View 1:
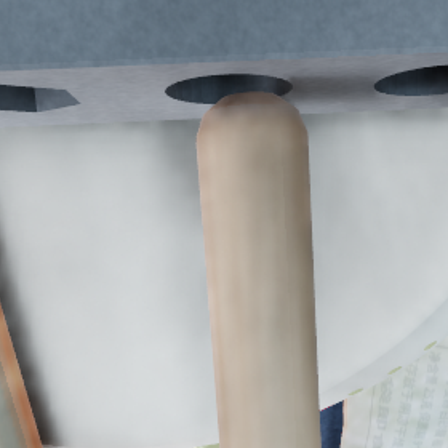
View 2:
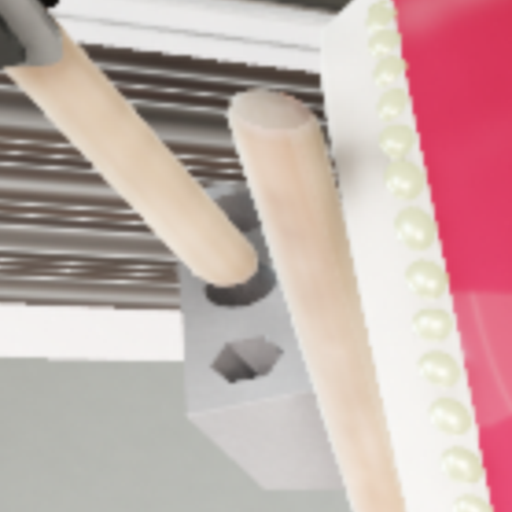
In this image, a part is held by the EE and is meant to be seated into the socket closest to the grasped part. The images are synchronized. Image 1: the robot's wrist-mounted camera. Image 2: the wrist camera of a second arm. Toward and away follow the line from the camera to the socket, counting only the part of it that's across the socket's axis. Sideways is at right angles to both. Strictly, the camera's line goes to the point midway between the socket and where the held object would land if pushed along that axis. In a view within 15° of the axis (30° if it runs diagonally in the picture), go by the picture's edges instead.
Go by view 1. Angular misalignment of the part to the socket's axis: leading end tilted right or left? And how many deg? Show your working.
Leading end at (249, 98)
30 mm back along its center line: (262, 317)
If it were straight, that would be at (260, 317)
The difference has a component of 2.1 px right
At about 6.75 px/mm, that's 2.1 / 6.75 = 0.3 mm
Its tail end leans asin(0.3 / 30) = 1° that way, so its leading end points left
=> 1° left

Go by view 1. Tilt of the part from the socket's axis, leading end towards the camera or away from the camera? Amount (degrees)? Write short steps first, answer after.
If it were straight, the part would be seen about 78° from end-on
It's seen about 79° from end-on
Its tail end leans 79 - 78 = 1° away from the camera, so its leading end points towards the camera
=> 1° towards

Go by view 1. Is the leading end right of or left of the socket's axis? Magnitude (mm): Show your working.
Leading end at (249, 98), socket at (229, 90)
Gap along the axis ≈ 1.2 mm
Pushed straight in, it lands at (249, 89)
Its miss has a component of 20.1 px right
Scale that way ≈ 7.26 px/mm
Offset = 20.1 / 7.26 = 2.8 mm
=> 2.8 mm right
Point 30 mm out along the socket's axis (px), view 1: (241, 310)
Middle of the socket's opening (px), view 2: (240, 284)
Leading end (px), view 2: (236, 274)
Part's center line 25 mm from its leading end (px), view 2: (165, 195)
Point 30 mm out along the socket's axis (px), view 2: (154, 190)
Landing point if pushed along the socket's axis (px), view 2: (239, 277)
